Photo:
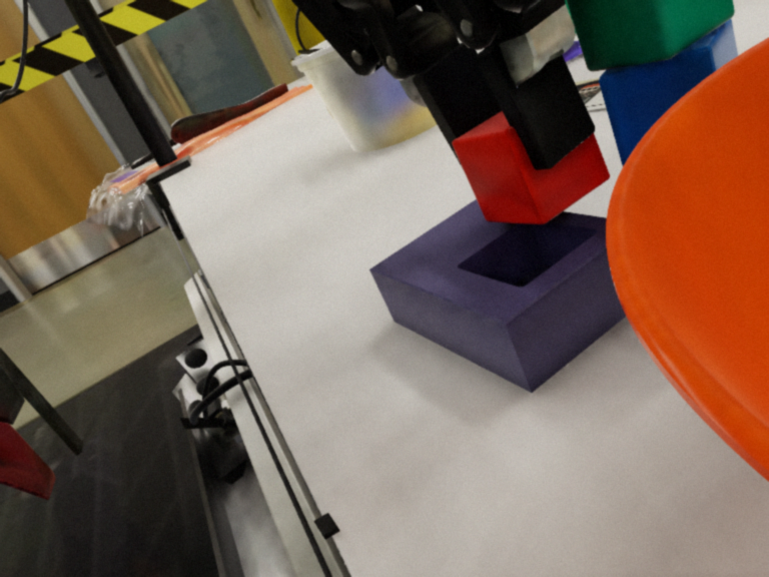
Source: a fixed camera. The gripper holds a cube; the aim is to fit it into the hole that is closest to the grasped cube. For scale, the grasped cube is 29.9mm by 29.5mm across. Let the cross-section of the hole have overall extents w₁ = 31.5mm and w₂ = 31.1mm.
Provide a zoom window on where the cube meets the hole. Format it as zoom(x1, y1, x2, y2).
zoom(360, 50, 680, 370)
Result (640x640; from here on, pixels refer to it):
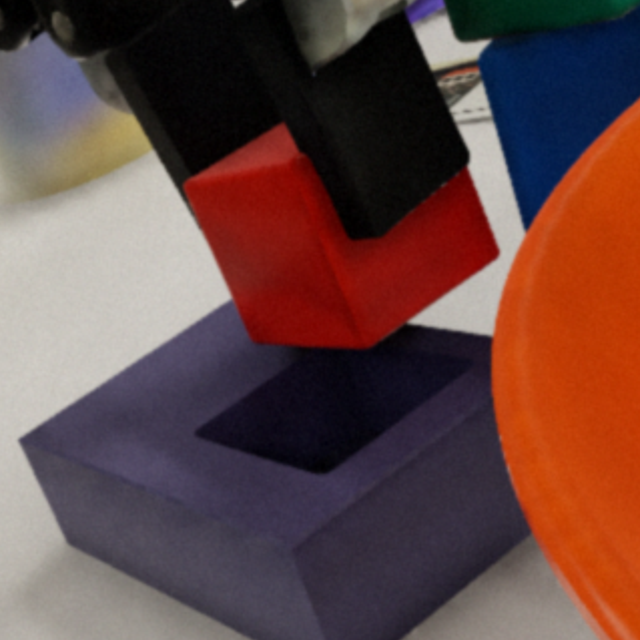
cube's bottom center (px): (372, 303)
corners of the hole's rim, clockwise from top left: (189, 434), (332, 335), (480, 361), (322, 477)
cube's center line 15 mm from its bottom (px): (337, 217)
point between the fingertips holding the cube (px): (334, 216)
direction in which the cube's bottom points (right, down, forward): [0.44, 0.84, 0.33]
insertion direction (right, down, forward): [0.39, 0.82, 0.42]
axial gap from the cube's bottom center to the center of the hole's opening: 4.3 mm
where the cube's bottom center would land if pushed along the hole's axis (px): (379, 327)
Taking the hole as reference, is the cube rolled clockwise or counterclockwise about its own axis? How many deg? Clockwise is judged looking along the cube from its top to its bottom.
clockwise, 0.5°
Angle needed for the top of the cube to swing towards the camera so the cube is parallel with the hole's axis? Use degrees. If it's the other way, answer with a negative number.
4.9
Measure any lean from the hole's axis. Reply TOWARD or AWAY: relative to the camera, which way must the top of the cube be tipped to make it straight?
TOWARD
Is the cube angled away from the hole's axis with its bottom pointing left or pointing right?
right
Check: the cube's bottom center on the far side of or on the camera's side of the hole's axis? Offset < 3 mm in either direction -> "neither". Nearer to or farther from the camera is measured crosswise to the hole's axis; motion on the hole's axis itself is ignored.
far side
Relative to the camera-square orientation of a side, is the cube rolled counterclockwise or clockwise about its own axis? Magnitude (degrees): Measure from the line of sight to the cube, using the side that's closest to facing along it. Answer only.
counterclockwise, 35.5°
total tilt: 6.1°
